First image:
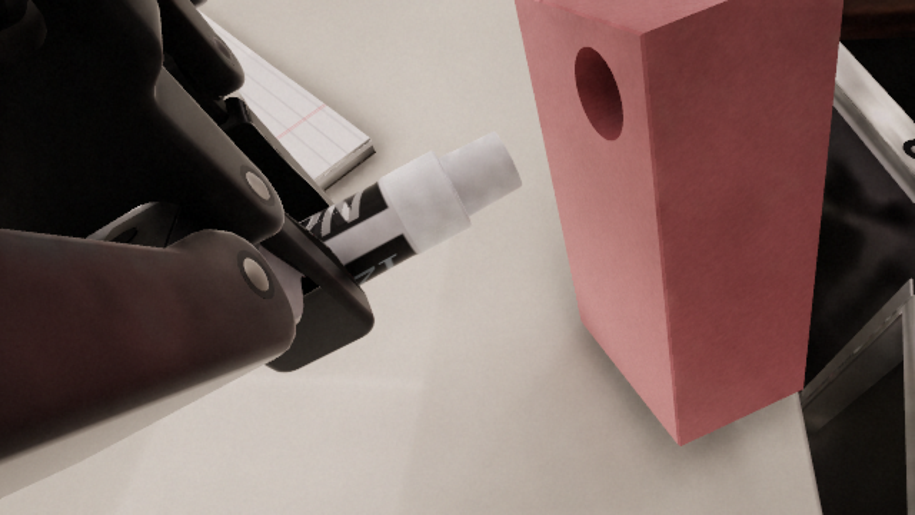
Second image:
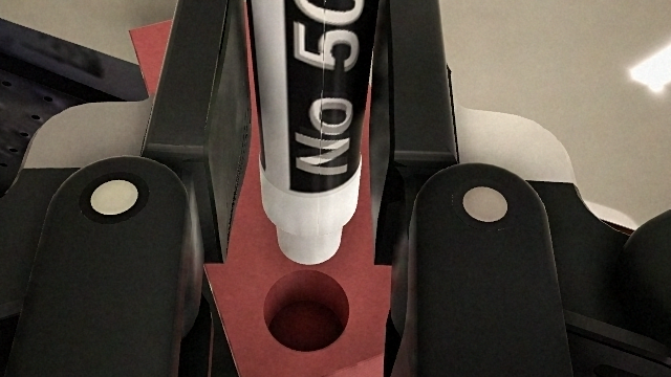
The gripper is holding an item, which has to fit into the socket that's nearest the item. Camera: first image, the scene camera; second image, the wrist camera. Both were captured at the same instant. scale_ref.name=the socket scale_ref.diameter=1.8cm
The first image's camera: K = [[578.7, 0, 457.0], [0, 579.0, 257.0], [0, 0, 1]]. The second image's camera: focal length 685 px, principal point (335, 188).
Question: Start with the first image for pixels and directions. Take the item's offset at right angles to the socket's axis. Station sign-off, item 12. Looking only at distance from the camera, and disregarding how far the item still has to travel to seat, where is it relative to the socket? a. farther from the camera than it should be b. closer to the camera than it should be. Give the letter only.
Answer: a
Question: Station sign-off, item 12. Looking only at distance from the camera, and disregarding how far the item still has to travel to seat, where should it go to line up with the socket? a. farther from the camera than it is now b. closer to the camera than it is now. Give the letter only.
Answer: b
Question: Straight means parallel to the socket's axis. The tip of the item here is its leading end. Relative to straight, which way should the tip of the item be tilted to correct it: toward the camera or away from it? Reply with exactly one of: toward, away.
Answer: away
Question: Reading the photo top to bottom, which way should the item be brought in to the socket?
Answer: Toward the top
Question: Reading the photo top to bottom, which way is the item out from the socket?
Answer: Toward the bottom
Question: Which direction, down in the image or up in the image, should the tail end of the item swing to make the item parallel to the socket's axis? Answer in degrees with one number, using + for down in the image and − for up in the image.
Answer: -6.2
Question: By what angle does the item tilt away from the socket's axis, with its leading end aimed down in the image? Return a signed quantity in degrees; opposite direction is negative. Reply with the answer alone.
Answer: -6.2
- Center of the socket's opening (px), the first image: (597, 95)
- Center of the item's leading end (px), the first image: (507, 159)
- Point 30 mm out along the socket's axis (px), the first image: (450, 153)
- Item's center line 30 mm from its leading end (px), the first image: (373, 231)
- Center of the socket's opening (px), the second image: (306, 309)
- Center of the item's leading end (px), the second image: (309, 237)
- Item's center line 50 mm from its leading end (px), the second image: (312, 26)
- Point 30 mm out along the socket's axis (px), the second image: (308, 249)
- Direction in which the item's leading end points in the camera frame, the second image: [-0.04, 0.63, 0.78]
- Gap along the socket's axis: 19.0 mm
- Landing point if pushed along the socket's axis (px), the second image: (308, 276)
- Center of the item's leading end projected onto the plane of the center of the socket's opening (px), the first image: (595, 123)
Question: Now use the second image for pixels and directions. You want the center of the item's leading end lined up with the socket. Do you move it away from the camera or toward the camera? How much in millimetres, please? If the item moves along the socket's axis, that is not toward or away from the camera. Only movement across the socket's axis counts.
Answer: Toward, 7.5 mm
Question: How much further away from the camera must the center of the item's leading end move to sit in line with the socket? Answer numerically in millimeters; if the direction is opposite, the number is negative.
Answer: -7.5
